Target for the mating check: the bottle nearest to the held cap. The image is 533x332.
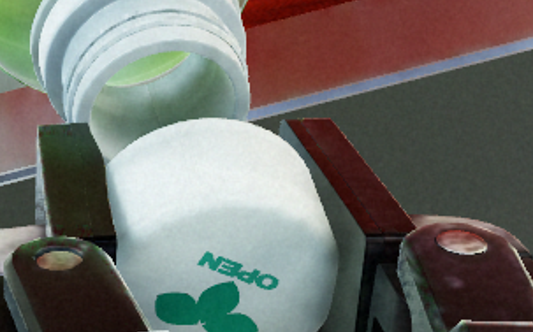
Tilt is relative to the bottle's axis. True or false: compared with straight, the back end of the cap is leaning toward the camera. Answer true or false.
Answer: true

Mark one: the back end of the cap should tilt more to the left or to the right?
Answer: right
